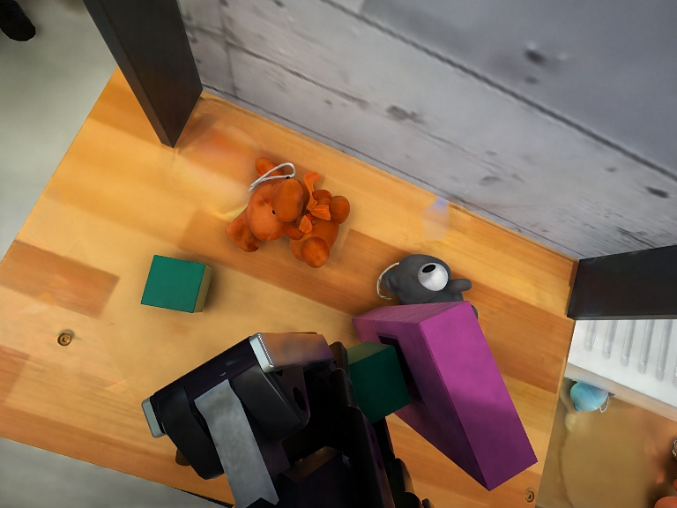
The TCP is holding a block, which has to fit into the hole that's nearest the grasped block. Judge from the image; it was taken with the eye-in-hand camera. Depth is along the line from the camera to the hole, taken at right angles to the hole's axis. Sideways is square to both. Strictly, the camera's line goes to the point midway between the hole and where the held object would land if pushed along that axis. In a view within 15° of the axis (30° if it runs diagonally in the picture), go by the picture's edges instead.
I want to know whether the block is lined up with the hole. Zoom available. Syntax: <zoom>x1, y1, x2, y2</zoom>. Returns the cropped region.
<zoom>320, 310, 430, 420</zoom>
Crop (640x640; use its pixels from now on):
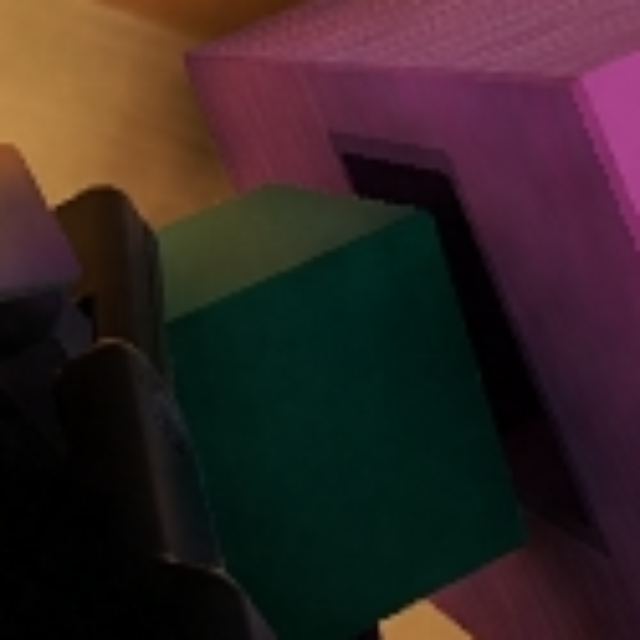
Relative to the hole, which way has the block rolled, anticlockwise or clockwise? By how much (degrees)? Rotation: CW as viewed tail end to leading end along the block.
Clockwise, 5°
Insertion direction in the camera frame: [0.91, -0.34, 0.23]
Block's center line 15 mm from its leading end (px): (252, 413)
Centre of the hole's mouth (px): (454, 323)
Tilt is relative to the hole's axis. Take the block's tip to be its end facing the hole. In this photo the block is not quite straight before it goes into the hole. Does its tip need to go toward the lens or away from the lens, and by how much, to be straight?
Toward the lens, 12°
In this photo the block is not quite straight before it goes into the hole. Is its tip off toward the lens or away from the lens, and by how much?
Away from the lens, 12°
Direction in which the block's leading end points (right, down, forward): [0.88, -0.25, 0.41]
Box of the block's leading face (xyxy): [273, 179, 533, 544]
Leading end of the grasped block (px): (393, 347)
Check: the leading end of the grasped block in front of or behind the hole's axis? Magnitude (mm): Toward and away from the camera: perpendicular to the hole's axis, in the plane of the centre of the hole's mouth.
Behind, 5.2 mm
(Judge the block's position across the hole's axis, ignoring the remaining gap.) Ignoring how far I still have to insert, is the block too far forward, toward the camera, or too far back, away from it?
It's too far back.
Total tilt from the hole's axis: 12°
